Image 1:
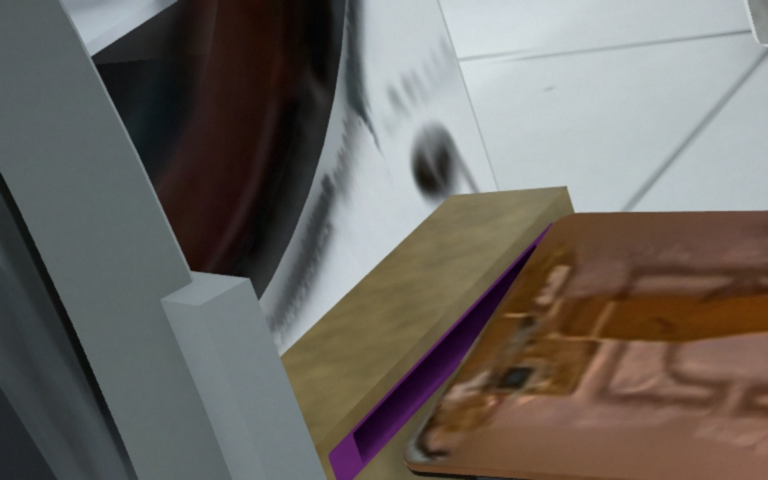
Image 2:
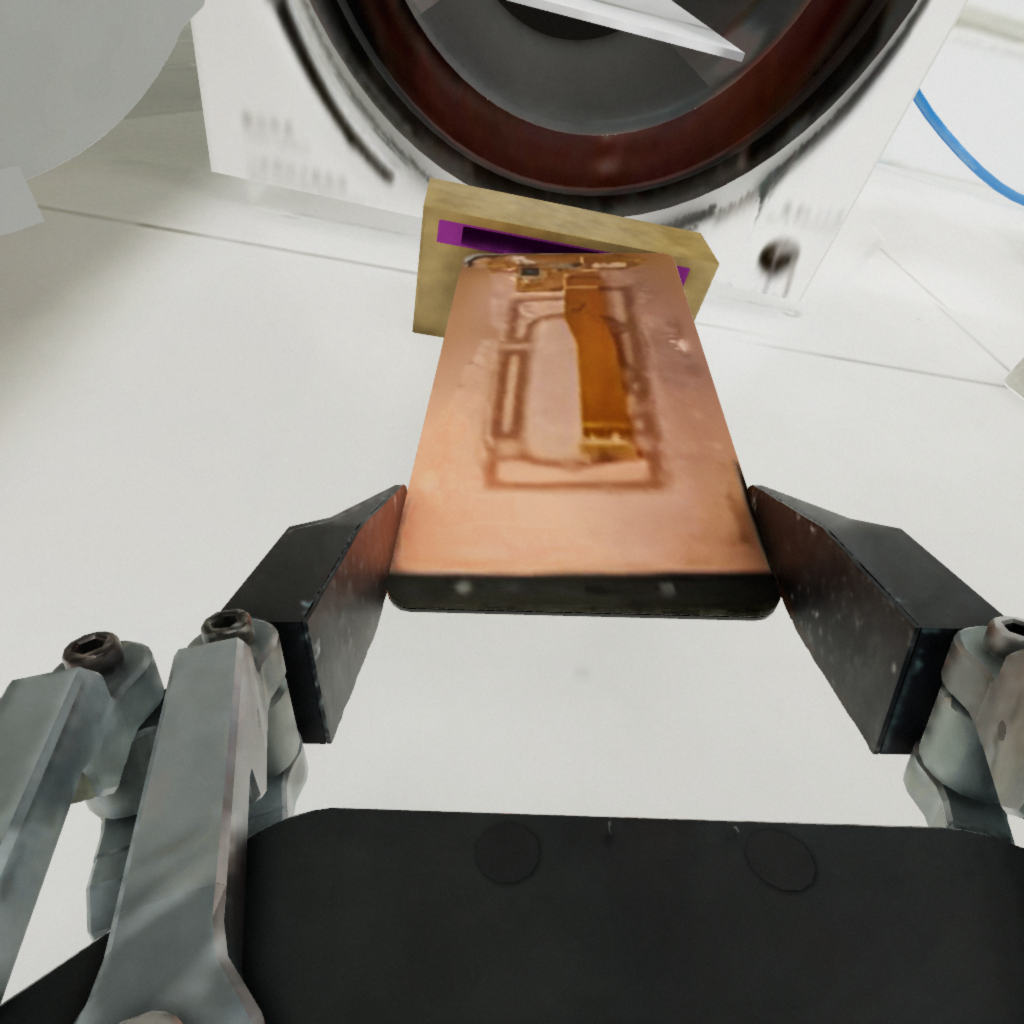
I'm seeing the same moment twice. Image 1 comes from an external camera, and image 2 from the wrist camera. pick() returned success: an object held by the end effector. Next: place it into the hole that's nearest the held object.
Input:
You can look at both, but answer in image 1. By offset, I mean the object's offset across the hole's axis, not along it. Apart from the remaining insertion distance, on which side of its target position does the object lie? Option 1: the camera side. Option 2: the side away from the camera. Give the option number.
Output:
1
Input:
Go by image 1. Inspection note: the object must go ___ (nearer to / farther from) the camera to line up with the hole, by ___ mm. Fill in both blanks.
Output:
Farther from, 2.0 mm
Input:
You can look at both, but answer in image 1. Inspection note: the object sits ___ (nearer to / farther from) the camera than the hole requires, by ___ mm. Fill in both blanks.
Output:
Nearer to, 2.0 mm
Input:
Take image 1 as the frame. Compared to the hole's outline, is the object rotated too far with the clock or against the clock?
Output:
against
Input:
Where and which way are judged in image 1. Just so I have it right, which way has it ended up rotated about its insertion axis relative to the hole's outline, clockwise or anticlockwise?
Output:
Anticlockwise
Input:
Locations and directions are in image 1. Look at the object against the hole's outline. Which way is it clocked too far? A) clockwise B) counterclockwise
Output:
B
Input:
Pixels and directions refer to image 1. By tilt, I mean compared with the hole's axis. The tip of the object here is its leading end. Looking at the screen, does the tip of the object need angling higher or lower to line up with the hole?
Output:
Lower
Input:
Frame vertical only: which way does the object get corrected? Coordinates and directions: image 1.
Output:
Toward the bottom
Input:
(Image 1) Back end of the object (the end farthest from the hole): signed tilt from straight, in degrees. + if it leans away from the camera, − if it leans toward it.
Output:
-2°
